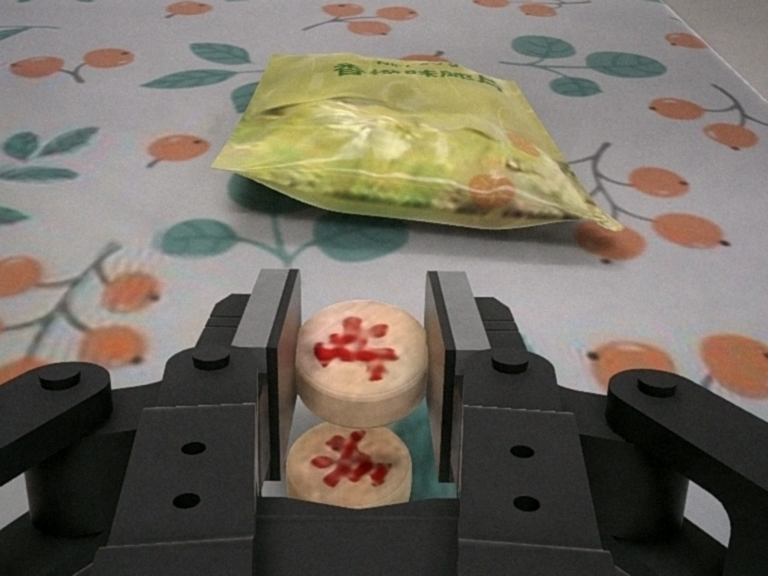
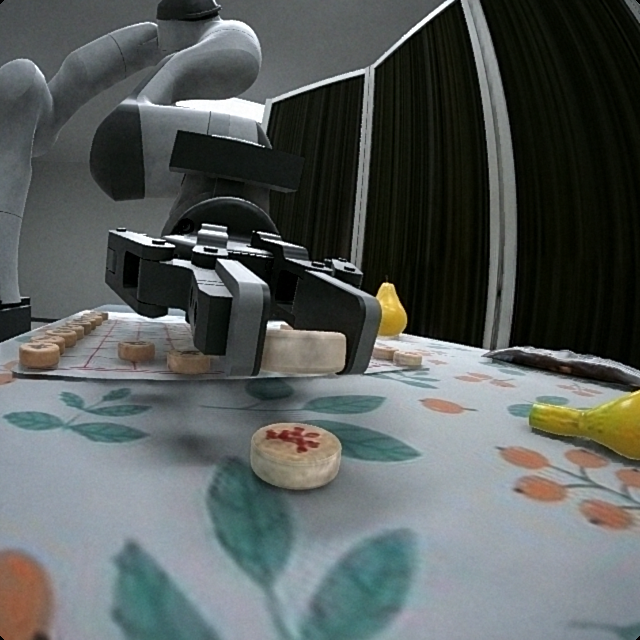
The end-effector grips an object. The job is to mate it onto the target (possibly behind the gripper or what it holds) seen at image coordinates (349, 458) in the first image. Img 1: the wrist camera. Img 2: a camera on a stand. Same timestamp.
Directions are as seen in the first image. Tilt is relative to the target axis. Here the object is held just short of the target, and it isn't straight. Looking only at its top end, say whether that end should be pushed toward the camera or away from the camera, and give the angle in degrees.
Away from the camera, 7°
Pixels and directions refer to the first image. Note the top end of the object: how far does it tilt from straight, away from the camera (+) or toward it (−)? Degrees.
-7°
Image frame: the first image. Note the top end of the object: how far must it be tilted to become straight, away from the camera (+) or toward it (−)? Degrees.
7°
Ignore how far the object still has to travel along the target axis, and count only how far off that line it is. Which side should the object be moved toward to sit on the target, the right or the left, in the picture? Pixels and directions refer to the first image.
left
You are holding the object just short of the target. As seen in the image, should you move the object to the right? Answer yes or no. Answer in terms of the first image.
No
